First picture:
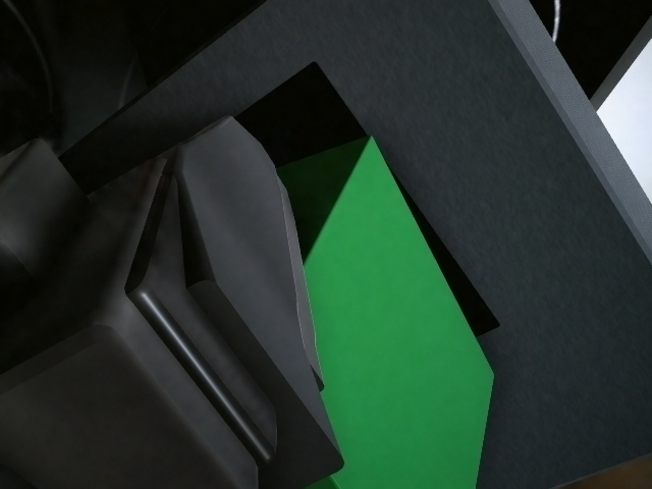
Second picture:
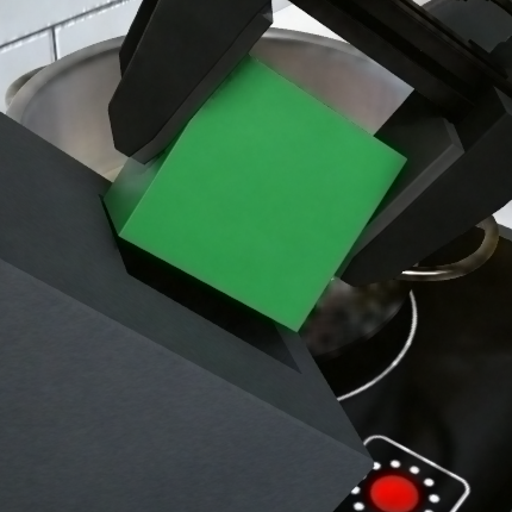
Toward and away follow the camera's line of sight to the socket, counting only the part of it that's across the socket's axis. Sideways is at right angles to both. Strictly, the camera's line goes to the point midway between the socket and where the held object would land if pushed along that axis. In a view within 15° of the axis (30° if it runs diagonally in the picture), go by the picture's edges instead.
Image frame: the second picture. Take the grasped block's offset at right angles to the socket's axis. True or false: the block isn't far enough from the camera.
True

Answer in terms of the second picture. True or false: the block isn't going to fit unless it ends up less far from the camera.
False

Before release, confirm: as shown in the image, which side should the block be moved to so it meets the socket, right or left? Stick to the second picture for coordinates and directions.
Right

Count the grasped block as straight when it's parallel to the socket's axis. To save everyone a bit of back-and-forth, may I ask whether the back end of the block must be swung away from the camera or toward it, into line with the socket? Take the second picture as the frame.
Toward

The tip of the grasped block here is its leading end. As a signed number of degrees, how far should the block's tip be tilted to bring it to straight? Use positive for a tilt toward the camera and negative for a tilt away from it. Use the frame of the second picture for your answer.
-5.3°

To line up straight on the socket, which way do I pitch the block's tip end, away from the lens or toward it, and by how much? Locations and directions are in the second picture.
Away from the lens, 5.3°

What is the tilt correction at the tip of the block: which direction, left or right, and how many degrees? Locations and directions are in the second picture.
Left, 8.2°

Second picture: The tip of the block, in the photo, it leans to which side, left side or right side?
right
